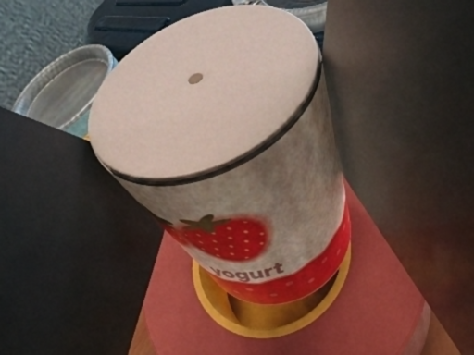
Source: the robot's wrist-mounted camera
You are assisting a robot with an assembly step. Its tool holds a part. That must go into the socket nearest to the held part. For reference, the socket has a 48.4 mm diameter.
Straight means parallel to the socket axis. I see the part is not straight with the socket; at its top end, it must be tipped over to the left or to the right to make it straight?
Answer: It must be tipped to the left.
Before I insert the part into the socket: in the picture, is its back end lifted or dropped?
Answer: Lifted
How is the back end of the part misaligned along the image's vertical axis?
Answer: Tilted up
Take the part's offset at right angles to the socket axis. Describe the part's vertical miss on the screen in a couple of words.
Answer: Too far up
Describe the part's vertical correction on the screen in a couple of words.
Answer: Move it down
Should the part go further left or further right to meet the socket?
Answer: left
